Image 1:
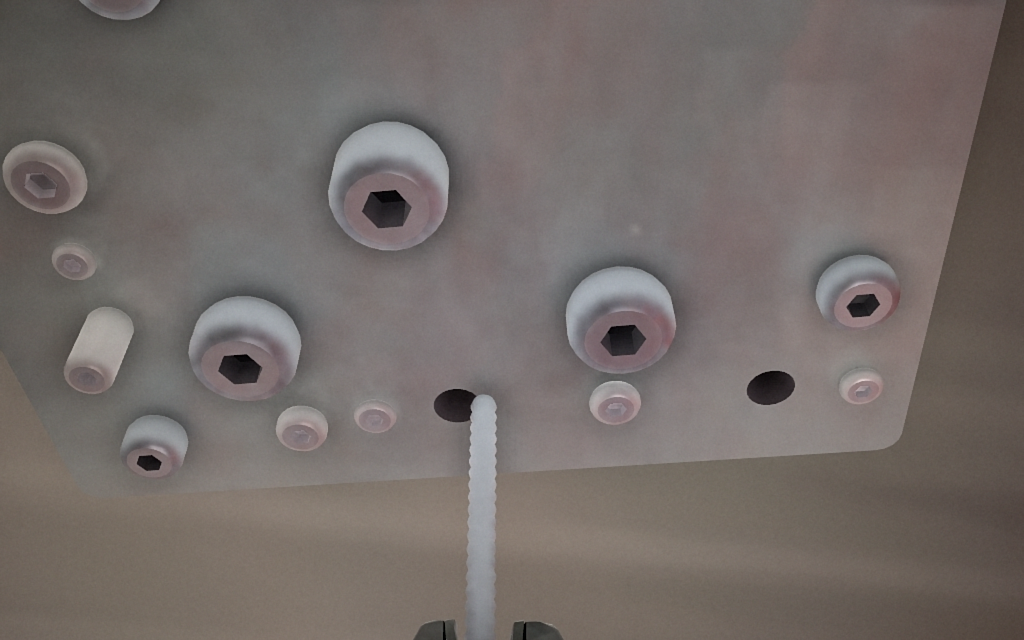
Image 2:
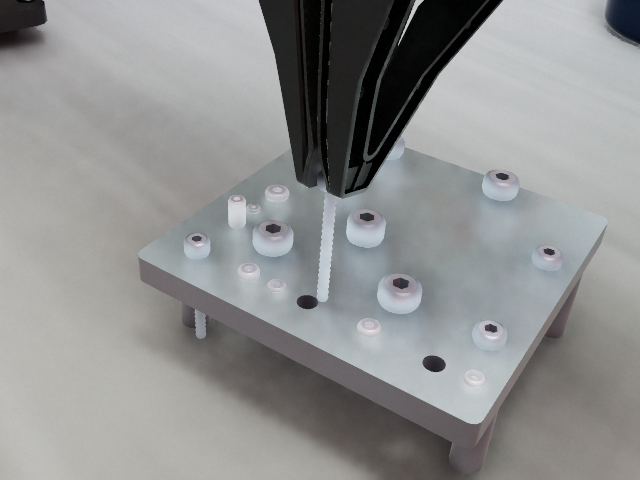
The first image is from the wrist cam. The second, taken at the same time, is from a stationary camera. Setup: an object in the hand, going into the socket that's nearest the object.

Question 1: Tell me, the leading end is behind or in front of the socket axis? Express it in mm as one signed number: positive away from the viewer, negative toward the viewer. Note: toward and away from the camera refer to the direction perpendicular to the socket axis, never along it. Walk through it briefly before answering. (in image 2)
Image 2: leading end at [322, 299], socket at [307, 302]
Image 1: leading end at [483, 402], socket at [457, 405]
Let g be the gap along the axis, d the offset away from image 2's camera, and s the offset to the right in image 2
s ≈ 4.1 mm
In image 2 it looks 1.1 mm out along the axis: 0.76 g + 0.65 d - 0.01 s = 1.1
In image 1 it looks -0.6 mm out along the axis: 0.71 g - 0.55 d - 0.44 s = -0.6
Solving: g = 1.6 mm, d = -0.1 mm
Answer: -0.1

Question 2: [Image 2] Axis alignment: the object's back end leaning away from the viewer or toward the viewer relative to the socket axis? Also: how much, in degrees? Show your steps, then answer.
If it were straight, the object would be seen about 50° from end-on
It's seen about 51° from end-on
Its back end leans 51 - 50 = 1° away from the viewer, so its leading end points toward the viewer
Answer: Away, 1°
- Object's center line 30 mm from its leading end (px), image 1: [480, 602]
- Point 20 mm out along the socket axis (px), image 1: [453, 530]
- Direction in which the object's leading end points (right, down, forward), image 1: [-0.01, -0.63, 0.77]
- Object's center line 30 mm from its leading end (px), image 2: [329, 209]
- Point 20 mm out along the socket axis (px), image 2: [310, 245]
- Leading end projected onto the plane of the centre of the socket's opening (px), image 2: [321, 303]
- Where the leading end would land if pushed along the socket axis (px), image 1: [483, 393]

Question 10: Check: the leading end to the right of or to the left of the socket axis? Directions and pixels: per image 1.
Right
